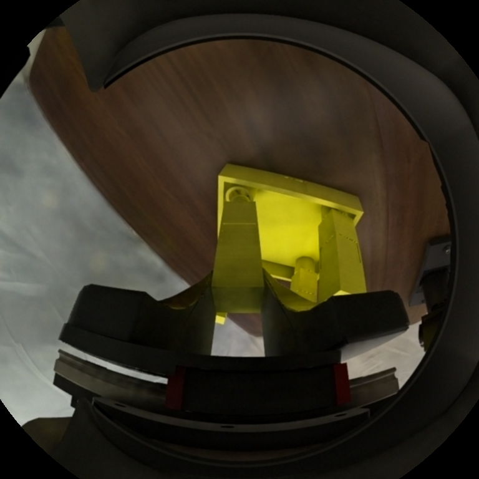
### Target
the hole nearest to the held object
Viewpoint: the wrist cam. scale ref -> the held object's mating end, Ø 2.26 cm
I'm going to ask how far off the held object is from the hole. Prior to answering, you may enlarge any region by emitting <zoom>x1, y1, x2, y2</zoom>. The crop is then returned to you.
<zoom>180, 180, 280, 280</zoom>
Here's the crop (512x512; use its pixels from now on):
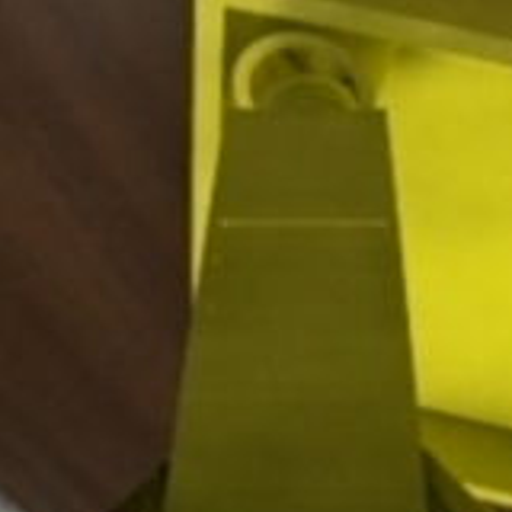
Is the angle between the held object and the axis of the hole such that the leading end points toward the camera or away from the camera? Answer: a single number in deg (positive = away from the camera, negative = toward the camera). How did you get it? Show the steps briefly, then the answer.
Leading end at (308, 112)
50 mm back along its center line: (305, 251)
If it were straight, that would be at (240, 275)
The difference has a component of 40.1 px toward the camera
At about 3.85 px/mm, that's 40.1 / 3.85 = 10.4 mm
Its rear end leans asin(10.4 / 50) = 12° that way, so its leading end points away from the camera
So: 12
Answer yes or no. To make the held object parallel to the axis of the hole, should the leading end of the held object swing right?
Yes
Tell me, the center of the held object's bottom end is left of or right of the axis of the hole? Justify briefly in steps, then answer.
Leading end at (308, 112), hole at (303, 94)
Gap along the axis ≈ 5.6 mm
Pushed straight in, it lands at (314, 97)
Its miss has a component of 11.7 px right
Scale that way ≈ 4.6 px/mm
Offset = 11.7 / 4.6 = 2.5 mm
So: Right
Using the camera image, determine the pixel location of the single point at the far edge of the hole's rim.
(286, 134)
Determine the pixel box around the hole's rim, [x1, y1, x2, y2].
[248, 46, 359, 139]
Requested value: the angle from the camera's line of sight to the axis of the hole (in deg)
38 degrees
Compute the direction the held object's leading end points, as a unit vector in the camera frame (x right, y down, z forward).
[0.01, -0.63, 0.77]
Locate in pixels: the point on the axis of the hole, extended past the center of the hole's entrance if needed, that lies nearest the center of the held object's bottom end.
(296, 109)
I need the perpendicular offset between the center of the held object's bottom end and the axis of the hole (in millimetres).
2.6 mm
